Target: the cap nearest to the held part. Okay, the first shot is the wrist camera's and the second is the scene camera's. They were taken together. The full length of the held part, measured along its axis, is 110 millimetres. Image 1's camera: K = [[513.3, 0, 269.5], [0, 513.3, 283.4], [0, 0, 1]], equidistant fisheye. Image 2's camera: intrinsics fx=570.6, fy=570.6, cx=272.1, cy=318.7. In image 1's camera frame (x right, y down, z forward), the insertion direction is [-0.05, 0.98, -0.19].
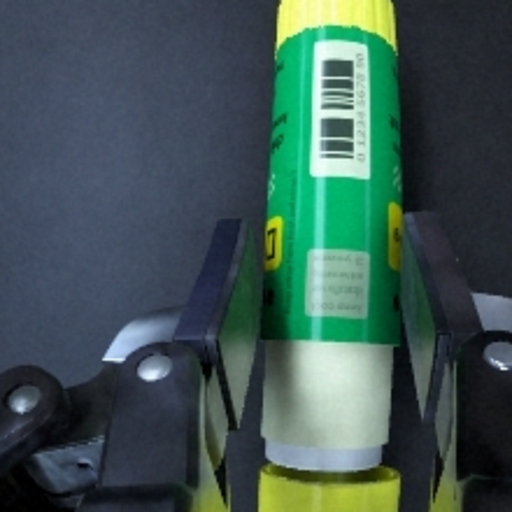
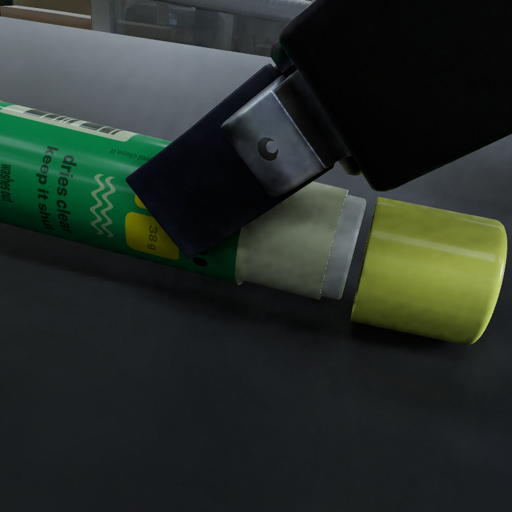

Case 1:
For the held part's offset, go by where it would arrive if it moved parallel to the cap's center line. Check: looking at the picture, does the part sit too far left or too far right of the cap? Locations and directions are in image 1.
Too far left
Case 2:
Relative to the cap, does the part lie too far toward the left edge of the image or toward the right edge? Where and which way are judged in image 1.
It lies too far toward the left edge.
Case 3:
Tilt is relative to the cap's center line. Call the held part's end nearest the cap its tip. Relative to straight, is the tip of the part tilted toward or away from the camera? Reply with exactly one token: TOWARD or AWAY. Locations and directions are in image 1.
AWAY
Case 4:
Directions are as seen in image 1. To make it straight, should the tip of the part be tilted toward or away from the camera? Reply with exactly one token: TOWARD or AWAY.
TOWARD
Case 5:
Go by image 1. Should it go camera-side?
No.
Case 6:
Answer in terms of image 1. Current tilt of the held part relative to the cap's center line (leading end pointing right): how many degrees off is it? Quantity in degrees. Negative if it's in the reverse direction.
-1
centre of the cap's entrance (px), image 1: (330, 471)
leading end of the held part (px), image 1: (323, 460)
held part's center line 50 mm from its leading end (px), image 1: (333, 229)
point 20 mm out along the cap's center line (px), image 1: (334, 381)
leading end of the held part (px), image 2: (353, 250)
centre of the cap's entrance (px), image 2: (363, 259)
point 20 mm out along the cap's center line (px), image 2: (284, 243)
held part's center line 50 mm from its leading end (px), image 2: (157, 201)
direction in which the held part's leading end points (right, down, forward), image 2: [0.96, 0.26, -0.10]
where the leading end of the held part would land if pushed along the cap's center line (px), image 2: (365, 253)
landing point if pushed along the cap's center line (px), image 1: (322, 472)
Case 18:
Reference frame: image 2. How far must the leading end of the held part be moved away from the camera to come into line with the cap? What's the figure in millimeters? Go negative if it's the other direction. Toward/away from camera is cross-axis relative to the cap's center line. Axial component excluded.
2
